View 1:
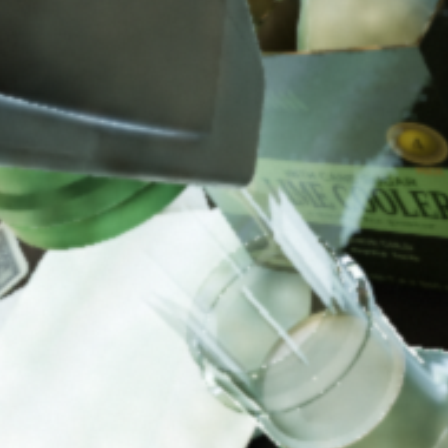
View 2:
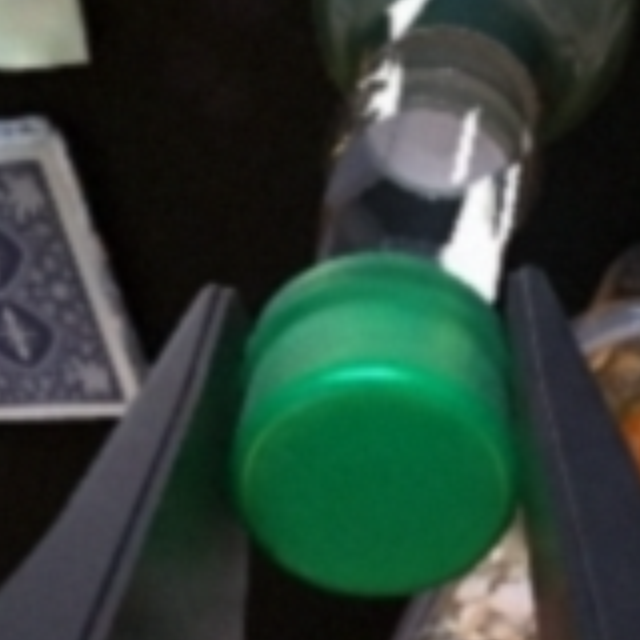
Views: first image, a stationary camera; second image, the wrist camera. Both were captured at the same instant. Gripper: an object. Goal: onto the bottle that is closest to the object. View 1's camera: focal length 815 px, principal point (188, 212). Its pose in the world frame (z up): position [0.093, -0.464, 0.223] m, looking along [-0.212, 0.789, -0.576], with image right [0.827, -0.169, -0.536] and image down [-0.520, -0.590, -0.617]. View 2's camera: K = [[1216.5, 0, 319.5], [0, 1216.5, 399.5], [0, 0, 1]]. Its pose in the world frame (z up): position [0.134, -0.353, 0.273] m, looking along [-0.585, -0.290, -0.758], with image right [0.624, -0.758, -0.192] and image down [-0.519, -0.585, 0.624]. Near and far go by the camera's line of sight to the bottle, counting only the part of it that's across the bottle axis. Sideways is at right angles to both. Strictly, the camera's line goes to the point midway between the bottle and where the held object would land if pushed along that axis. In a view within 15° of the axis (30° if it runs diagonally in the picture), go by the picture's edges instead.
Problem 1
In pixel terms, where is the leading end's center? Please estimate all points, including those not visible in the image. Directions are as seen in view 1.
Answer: (109, 160)
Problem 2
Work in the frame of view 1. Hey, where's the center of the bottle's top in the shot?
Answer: (209, 242)
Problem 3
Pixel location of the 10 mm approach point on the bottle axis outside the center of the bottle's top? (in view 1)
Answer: (163, 190)
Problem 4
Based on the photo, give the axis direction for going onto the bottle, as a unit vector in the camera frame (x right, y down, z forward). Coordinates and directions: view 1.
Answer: [0.54, 0.62, 0.58]
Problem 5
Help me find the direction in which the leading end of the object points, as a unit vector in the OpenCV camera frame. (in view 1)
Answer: [0.40, 0.67, 0.63]
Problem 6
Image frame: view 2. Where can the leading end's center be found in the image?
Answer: (379, 369)
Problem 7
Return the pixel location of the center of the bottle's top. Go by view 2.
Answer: (409, 251)
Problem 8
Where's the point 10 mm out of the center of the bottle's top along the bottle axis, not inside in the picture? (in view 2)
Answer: (395, 304)
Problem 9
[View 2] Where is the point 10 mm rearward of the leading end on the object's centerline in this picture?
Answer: (376, 428)
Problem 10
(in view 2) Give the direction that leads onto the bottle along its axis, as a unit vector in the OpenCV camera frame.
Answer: [0.19, -0.62, 0.76]
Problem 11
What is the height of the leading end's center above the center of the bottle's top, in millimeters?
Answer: 17.8
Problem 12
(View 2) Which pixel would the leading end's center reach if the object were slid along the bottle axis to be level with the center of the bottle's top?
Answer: (405, 269)
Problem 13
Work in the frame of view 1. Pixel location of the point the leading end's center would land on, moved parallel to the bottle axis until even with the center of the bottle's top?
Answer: (197, 257)
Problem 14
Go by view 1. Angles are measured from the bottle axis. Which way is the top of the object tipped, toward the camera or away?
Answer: toward
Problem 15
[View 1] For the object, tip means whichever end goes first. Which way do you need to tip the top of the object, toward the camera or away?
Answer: away
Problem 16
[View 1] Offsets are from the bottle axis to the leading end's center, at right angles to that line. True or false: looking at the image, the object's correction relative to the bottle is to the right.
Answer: True
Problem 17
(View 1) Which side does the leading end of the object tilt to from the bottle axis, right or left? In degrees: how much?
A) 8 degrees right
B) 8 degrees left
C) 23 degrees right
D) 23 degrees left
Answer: B
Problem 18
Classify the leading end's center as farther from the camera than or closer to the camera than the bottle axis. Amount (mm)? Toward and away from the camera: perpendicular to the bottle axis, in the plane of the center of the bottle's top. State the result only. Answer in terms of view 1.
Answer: 0.6 mm closer
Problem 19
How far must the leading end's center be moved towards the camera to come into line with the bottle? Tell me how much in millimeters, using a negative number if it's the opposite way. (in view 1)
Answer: -0.6
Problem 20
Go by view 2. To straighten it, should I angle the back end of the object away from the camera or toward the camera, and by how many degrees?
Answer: Away from the camera, 7 degrees
